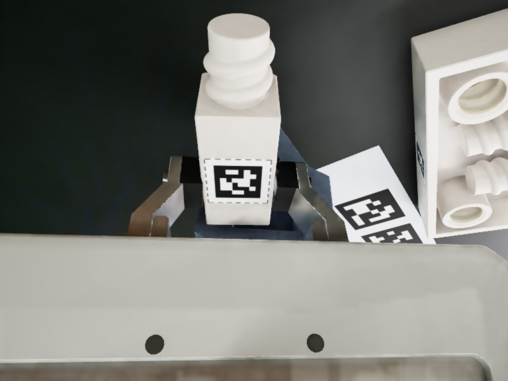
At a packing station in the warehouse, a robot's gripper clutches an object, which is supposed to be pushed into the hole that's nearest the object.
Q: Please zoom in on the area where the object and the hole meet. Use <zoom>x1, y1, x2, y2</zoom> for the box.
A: <zoom>50, 0, 350, 300</zoom>
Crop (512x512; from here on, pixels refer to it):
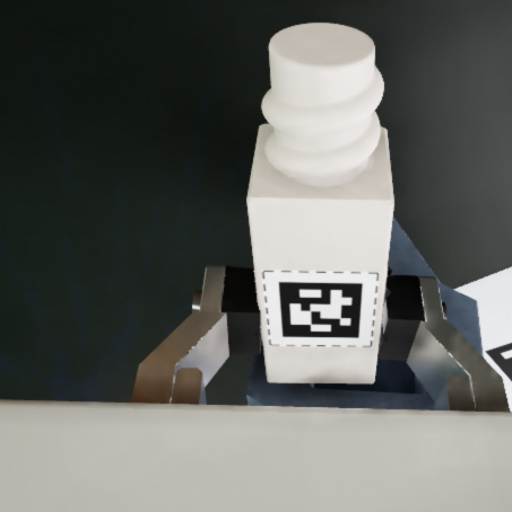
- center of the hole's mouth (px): x=369, y=343
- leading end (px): x=321, y=343
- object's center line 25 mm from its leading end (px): x=322, y=282
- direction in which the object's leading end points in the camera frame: [-0.03, 0.67, 0.74]
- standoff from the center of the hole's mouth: 3.0 mm
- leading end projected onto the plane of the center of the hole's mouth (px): x=321, y=349

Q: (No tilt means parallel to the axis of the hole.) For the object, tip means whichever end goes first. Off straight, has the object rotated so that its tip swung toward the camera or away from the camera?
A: Toward the camera

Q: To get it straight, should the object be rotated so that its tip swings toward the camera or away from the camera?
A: Away from the camera

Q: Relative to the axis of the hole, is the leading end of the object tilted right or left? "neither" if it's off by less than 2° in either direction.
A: neither

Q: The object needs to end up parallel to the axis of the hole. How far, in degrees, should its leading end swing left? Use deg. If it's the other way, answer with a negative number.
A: 0

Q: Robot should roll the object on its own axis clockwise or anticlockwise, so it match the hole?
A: clockwise

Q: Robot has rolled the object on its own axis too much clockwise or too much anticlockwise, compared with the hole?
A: anticlockwise

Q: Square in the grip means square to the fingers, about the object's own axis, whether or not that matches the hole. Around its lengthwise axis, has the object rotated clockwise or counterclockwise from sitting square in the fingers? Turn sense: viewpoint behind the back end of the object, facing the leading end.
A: clockwise

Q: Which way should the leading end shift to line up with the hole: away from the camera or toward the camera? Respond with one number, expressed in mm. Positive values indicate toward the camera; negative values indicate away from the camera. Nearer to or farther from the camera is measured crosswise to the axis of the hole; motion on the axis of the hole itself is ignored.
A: -3.3

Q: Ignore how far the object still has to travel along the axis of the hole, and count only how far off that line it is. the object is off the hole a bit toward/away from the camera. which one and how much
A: toward, 3.3 mm
